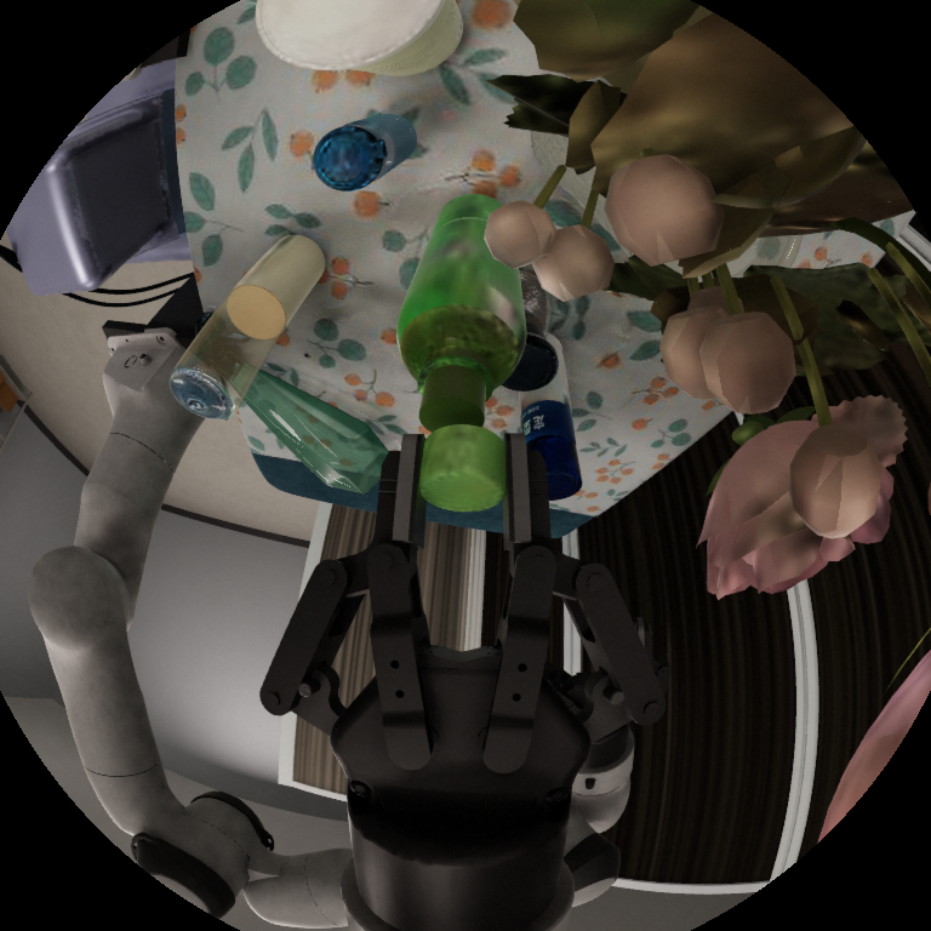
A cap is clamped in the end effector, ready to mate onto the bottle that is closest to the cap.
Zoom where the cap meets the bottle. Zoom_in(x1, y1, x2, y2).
zoom_in(390, 360, 560, 530)
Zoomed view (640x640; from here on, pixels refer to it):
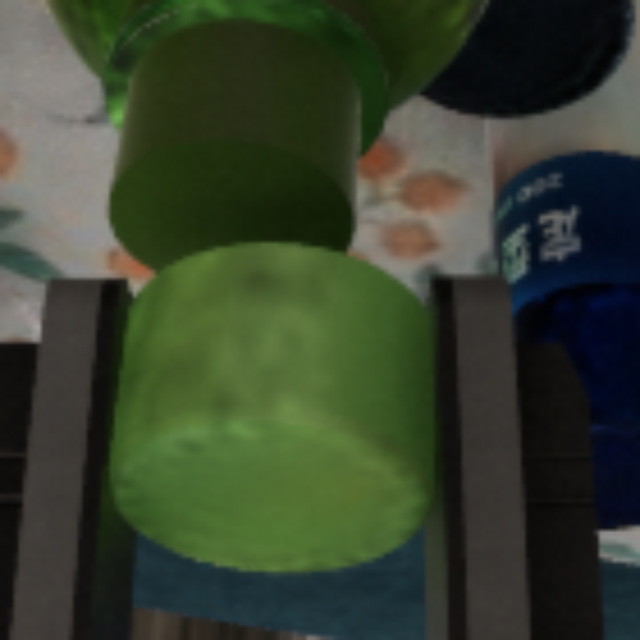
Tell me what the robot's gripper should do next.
Shift the cap 6.0 mm left and 5.0 mm away from the camera. Then guide it straight on.
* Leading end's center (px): (281, 339)
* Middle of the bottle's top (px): (231, 222)
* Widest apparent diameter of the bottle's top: 250 px
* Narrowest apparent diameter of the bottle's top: 154 px
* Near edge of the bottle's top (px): (236, 138)
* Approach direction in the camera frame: [0.06, -0.85, 0.52]
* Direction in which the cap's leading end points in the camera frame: [0.06, -0.84, 0.54]
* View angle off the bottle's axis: 51.7 deg
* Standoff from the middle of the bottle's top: 17.4 mm
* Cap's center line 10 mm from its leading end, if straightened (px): (274, 431)
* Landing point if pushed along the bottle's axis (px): (292, 197)
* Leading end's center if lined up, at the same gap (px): (216, 361)
